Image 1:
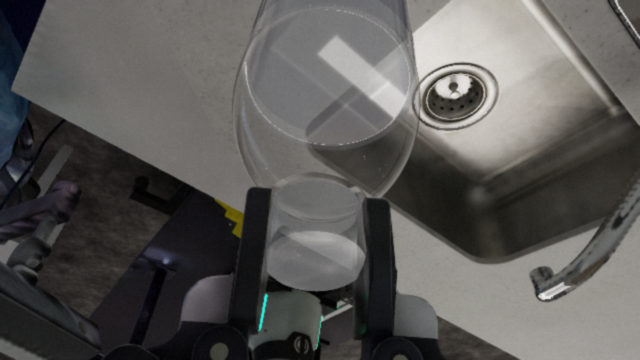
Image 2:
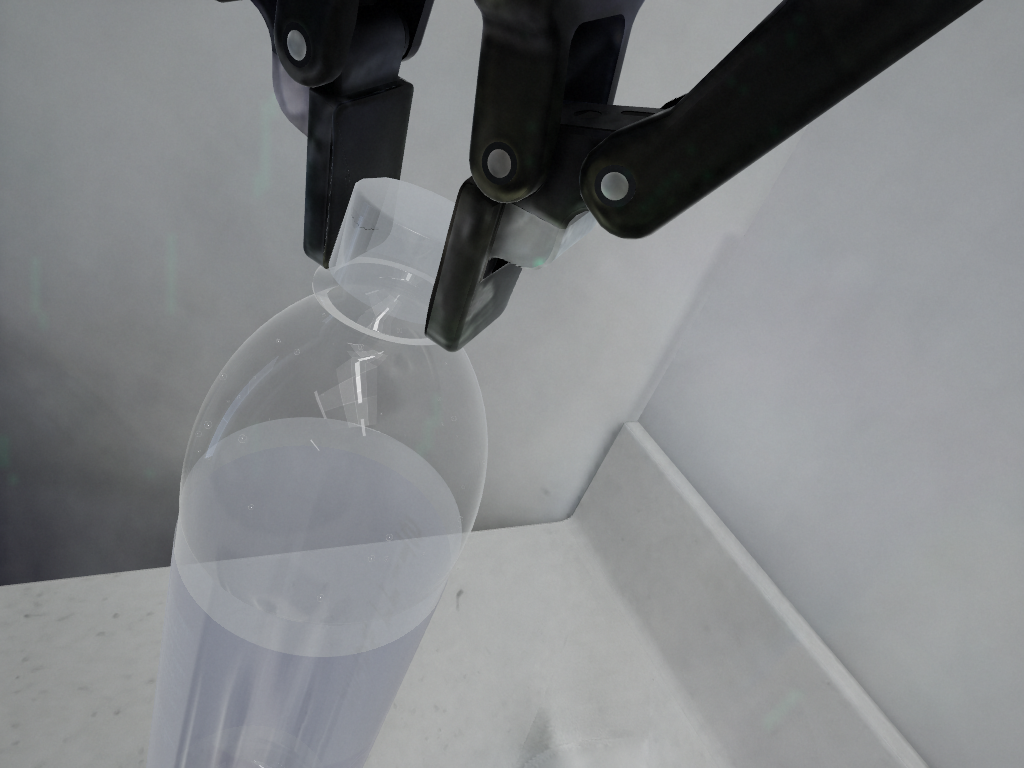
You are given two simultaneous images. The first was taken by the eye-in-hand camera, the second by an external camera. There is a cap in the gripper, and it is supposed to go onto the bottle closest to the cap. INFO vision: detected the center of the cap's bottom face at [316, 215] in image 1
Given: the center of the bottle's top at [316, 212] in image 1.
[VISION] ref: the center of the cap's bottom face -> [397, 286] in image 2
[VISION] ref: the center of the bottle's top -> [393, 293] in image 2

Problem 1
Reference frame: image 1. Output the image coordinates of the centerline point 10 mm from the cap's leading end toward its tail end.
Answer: [315, 241]
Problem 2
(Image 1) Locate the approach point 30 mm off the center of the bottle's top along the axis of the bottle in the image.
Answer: [307, 302]
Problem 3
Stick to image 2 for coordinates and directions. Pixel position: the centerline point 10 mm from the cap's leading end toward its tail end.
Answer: [414, 244]
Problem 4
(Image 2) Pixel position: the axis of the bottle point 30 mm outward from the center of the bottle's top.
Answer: [433, 157]
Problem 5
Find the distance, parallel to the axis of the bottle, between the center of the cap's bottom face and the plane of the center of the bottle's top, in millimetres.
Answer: 1.6 mm
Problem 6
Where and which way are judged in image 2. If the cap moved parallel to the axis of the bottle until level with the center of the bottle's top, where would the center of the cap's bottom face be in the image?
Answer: [396, 292]
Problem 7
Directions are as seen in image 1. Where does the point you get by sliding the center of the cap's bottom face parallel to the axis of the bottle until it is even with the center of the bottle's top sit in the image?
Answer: [316, 211]
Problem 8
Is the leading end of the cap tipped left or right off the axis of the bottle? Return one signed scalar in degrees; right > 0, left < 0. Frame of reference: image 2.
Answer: -4.7
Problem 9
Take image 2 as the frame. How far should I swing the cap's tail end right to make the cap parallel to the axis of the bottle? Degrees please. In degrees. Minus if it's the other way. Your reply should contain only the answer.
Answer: -4.7
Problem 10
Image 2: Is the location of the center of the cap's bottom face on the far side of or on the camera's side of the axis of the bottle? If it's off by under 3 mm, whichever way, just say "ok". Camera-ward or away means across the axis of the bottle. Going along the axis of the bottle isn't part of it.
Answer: ok
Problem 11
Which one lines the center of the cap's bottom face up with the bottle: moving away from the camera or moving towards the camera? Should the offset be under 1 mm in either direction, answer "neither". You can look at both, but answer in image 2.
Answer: neither
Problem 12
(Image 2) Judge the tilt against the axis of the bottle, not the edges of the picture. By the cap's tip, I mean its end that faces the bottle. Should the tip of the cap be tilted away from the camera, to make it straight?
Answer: Yes
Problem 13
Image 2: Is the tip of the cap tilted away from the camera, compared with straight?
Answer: No
